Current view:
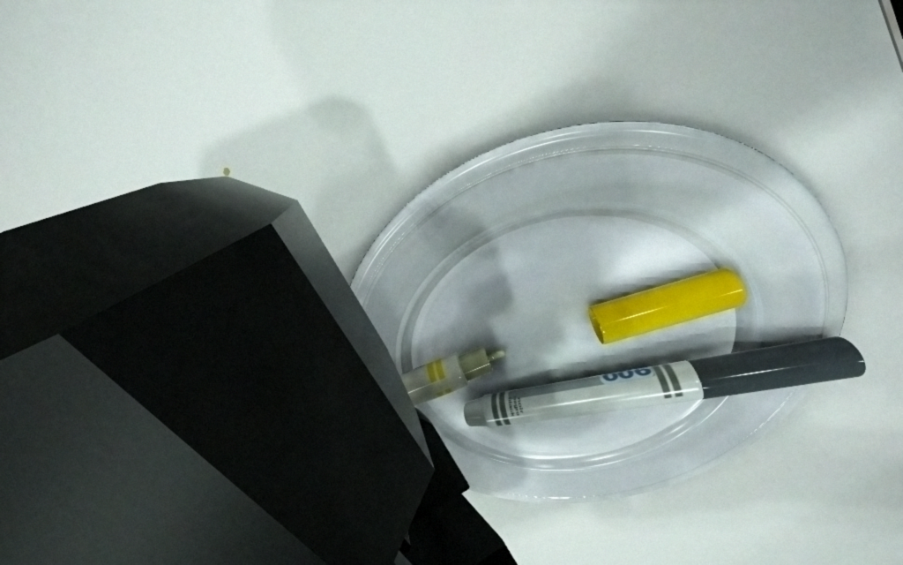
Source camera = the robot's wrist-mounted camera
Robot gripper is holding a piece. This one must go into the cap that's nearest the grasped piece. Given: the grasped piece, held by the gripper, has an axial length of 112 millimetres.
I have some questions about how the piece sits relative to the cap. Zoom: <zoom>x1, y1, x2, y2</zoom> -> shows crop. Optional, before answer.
<zoom>450, 180, 680, 410</zoom>
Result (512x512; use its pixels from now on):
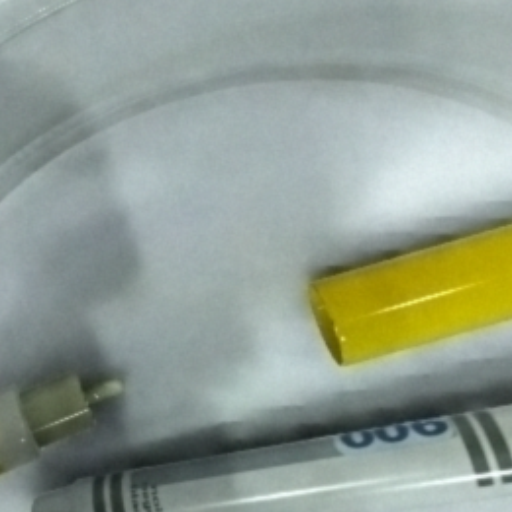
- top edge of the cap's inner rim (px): (309, 284)
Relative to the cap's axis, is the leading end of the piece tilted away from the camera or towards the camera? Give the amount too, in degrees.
7° away
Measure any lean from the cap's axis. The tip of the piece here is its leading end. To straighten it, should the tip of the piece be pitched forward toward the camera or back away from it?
The tip should be pitched forward toward the camera.
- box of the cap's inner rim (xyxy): [308, 284, 343, 365]
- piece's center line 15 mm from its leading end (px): (49, 411)
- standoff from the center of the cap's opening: 0.035 m
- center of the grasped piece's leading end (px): (124, 382)
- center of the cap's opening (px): (325, 324)
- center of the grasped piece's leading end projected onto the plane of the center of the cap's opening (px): (318, 326)
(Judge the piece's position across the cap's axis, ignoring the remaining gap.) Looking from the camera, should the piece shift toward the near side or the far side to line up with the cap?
Near side
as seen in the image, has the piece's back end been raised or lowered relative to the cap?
it's been lowered.
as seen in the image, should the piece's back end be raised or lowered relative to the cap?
it should be raised.
